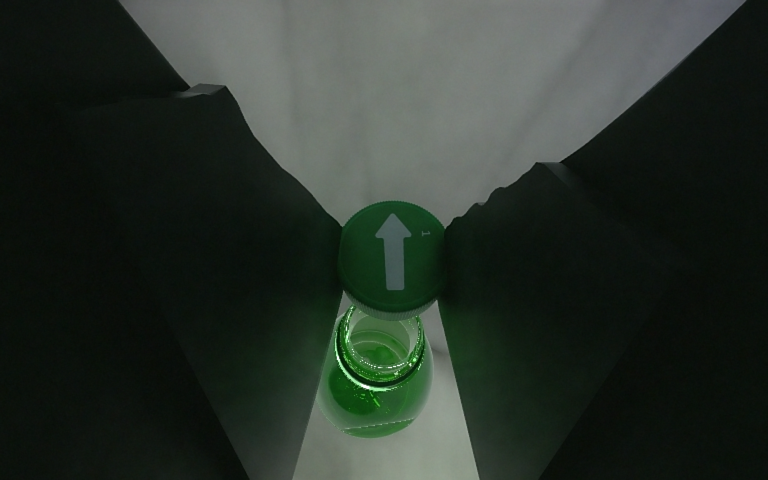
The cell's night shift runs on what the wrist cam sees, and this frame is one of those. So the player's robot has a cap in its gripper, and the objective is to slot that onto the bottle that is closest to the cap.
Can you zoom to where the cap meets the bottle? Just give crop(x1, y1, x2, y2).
crop(270, 200, 530, 460)
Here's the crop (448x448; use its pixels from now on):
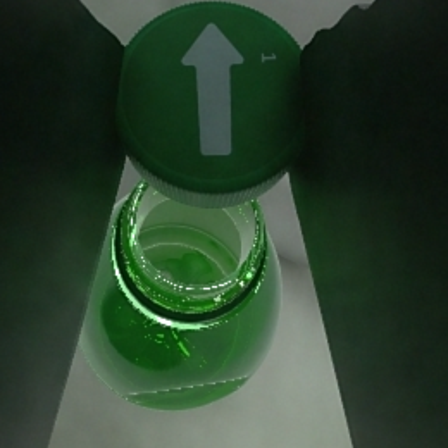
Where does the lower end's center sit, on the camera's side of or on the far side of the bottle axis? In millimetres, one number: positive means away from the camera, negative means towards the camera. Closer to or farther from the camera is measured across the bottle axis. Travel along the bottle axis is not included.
+12
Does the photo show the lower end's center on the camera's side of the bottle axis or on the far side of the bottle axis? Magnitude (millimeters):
12 mm to the far side
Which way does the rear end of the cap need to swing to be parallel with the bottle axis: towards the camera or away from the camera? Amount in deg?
10 degrees away
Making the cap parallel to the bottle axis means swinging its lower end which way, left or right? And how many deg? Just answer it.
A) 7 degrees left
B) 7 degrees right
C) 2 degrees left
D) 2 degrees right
C
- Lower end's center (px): [211, 115]
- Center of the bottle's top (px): [196, 221]
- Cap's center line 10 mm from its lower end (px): [213, 93]
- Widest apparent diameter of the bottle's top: 139 px
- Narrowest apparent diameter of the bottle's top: 134 px
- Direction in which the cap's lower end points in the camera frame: [0.00, 0.39, 0.92]
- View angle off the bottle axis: 16 degrees
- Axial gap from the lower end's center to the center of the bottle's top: 19 mm
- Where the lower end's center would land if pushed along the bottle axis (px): [201, 159]
